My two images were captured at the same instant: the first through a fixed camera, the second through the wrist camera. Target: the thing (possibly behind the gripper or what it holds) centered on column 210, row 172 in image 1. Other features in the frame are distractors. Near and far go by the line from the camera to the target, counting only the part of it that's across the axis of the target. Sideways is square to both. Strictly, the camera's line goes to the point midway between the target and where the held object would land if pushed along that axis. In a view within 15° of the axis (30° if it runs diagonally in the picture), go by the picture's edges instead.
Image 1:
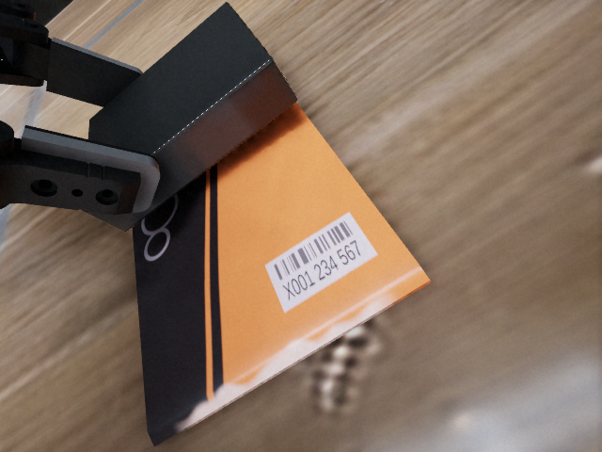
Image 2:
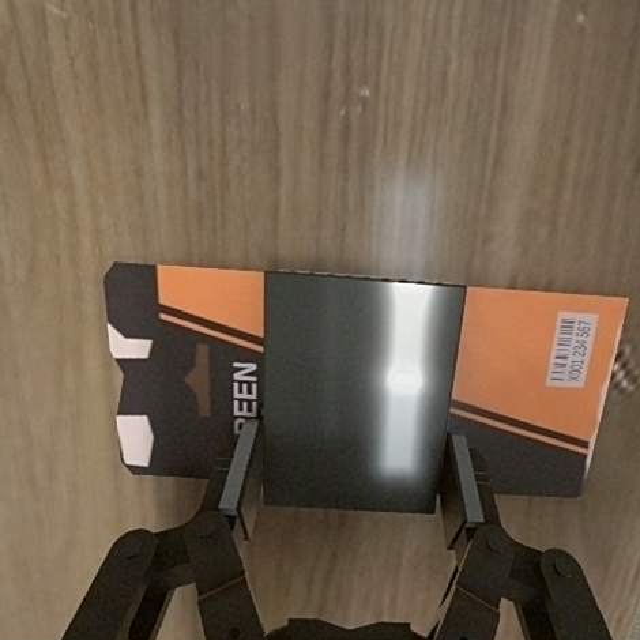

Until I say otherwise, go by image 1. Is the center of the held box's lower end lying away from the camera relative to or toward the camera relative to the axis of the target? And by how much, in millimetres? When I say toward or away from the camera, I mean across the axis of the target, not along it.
23.6 mm away
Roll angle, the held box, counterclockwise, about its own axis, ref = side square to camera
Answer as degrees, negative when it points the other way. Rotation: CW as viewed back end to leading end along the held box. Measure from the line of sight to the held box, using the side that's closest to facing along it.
-15
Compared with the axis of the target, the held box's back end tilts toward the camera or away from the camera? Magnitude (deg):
1° away
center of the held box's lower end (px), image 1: (194, 126)
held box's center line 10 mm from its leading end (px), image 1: (177, 110)
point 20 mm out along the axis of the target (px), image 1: (175, 141)
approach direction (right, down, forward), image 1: [0.44, 0.45, 0.78]
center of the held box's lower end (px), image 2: (356, 390)
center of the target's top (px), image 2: (415, 395)
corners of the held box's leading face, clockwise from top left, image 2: (274, 270), (454, 283), (426, 491), (272, 482)
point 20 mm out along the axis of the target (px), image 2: (424, 409)
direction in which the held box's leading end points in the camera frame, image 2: [-0.02, -0.28, 0.96]
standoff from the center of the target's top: 6.8 mm
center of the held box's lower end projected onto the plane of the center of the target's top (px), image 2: (356, 386)
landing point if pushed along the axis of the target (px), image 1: (204, 136)
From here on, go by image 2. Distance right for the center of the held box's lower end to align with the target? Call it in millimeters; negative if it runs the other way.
21.9
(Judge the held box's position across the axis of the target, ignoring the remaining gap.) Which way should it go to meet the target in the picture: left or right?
Right
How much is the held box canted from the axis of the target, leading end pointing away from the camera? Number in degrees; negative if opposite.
-1
